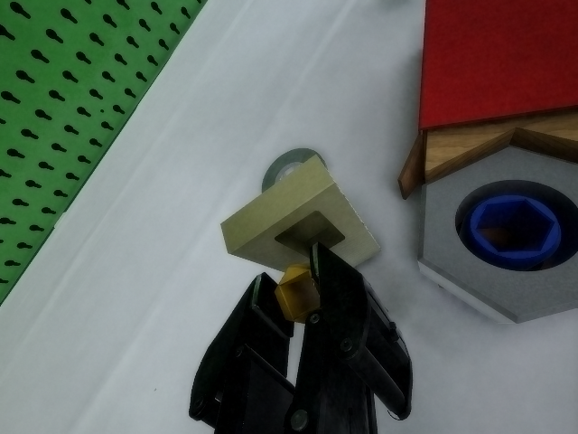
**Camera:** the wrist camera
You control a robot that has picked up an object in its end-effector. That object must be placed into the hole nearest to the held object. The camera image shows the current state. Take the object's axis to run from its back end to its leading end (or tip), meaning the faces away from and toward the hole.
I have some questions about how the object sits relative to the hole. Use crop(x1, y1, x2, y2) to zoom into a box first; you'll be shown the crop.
crop(200, 150, 360, 310)
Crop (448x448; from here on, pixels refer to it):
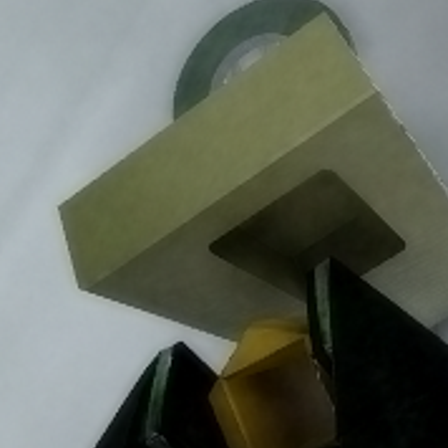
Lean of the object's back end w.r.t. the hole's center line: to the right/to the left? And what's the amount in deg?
0 deg
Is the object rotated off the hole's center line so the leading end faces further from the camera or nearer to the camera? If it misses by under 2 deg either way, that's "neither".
Nearer
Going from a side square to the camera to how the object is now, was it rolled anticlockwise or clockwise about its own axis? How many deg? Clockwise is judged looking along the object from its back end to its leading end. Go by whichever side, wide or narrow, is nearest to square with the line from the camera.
Anticlockwise, 19 deg
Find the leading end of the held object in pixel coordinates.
(293, 317)
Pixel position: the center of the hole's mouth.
(318, 247)
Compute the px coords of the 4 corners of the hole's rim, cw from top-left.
(202, 248), (328, 165), (409, 246), (311, 306)
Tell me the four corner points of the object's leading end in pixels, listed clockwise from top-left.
(231, 330), (258, 315), (339, 307), (318, 318)
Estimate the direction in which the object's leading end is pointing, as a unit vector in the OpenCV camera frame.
[-0.41, -0.86, 0.31]
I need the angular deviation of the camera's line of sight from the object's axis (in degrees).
83 deg
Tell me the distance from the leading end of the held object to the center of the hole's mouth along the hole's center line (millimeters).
10.0 mm
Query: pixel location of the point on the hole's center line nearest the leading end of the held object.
(339, 288)
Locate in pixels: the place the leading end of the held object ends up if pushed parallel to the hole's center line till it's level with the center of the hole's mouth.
(275, 275)
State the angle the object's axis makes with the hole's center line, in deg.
15 deg
